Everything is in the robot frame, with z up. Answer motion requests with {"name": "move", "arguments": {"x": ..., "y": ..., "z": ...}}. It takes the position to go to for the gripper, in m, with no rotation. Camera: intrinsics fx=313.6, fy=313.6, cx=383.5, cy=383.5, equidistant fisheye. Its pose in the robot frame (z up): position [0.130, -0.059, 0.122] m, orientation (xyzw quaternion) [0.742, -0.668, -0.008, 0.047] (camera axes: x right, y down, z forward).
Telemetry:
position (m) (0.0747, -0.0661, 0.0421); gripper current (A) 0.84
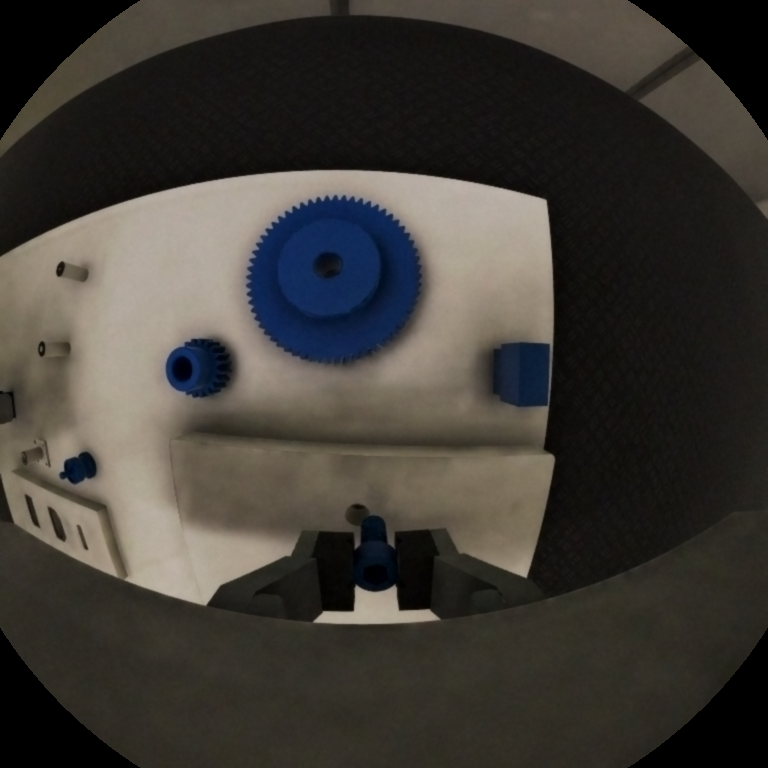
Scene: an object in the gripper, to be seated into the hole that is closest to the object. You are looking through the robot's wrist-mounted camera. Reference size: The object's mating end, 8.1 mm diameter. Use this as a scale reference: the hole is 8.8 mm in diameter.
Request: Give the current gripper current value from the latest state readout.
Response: 0.84 A
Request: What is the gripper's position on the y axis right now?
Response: -0.0661 m
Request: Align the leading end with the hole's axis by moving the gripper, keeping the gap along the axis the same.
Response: {"name": "move", "arguments": {"x": 0.0736, "y": -0.0607, "z": 0.0421}}
